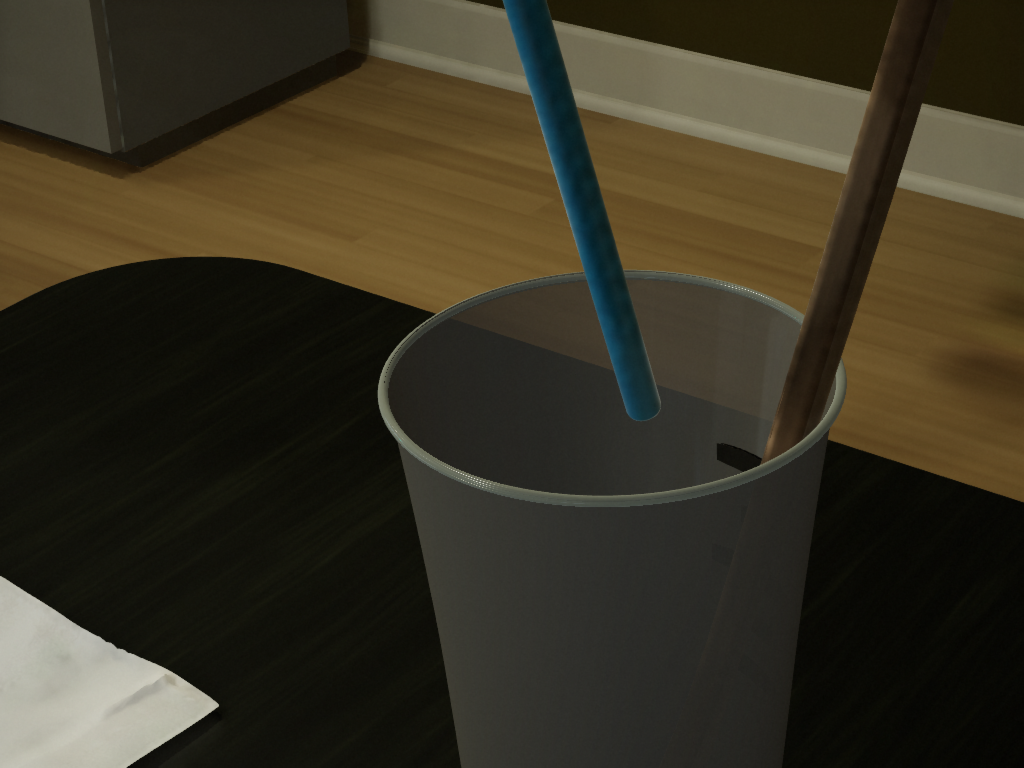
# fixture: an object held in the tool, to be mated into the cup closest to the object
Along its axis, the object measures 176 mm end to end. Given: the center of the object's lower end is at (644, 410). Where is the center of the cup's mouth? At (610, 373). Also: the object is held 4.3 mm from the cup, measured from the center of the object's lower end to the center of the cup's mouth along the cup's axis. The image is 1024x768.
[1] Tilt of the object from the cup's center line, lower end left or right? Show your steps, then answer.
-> Lower end at (644, 410)
50 mm back along its center line: (589, 223)
If it were straight, that would be at (640, 180)
The difference has a component of 51.7 px left
At about 5.38 px/mm, that's 51.7 / 5.38 = 9.6 mm
Its rear end leans asin(9.6 / 50) = 11° that way, so its lower end points right
Answer: Right
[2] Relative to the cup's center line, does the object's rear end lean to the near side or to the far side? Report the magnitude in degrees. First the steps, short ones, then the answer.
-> If it were straight, the object would be seen about 60° from end-on
It's seen about 46° from end-on
Its rear end leans 60 - 46 = 14° to the near side, so its lower end points to the far side
Answer: 14 deg to the near side
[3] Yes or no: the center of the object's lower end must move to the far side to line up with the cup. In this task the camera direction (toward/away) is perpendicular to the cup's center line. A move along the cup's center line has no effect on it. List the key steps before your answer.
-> Lower end at (644, 410), cup at (610, 373)
Gap along the axis ≈ 4.3 mm
Pushed straight in, it lands at (645, 429)
Its miss has a component of 56.4 px to the near side
Scale that way ≈ 2.43 px/mm
Offset = 56.4 / 2.43 = 23.2 mm
Answer: Yes
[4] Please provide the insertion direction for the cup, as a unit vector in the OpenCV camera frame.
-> [0.04, 0.87, 0.49]
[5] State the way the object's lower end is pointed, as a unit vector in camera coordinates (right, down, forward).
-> [0.24, 0.70, 0.67]
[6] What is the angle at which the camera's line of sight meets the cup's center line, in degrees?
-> 61
